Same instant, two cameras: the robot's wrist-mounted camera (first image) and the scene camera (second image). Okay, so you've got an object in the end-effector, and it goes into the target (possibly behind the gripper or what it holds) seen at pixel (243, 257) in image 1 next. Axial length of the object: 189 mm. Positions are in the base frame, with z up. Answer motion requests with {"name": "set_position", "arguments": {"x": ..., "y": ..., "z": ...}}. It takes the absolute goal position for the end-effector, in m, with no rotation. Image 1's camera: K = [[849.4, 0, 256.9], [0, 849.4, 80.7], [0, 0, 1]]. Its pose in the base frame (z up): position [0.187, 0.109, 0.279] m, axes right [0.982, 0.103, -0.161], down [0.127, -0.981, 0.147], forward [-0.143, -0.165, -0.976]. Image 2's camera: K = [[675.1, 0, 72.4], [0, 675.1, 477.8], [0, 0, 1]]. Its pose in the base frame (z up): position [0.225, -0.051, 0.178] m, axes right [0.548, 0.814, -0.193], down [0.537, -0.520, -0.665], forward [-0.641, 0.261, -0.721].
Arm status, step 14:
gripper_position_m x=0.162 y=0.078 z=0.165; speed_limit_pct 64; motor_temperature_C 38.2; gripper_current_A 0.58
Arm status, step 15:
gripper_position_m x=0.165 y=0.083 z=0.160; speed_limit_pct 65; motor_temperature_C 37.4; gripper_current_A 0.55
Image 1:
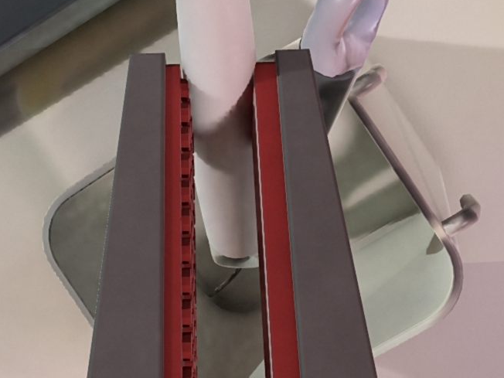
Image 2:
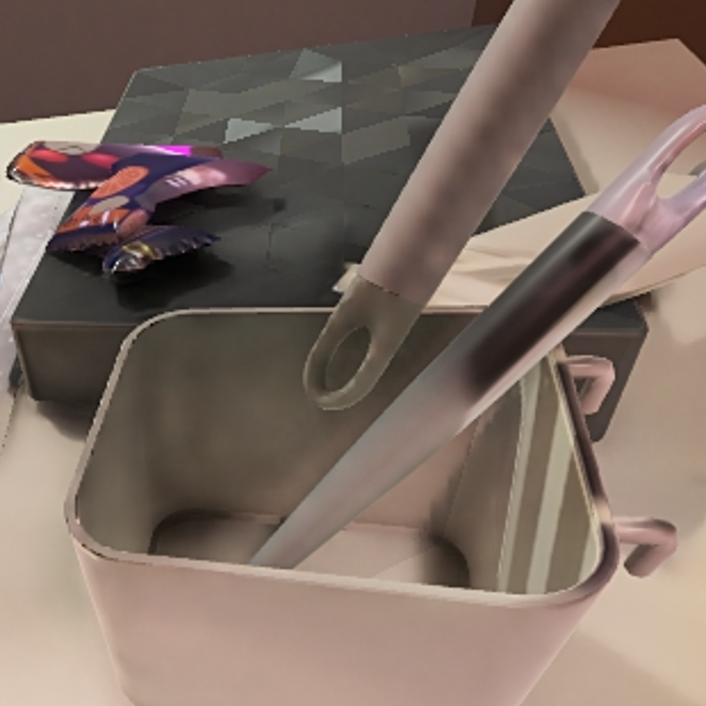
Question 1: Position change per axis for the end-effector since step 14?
x=0.003 y=0.005 z=-0.005
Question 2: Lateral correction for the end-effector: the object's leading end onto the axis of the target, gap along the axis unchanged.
{"name": "set_position", "arguments": {"x": 0.165, "y": 0.082, "z": 0.160}}
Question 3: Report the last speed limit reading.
65%
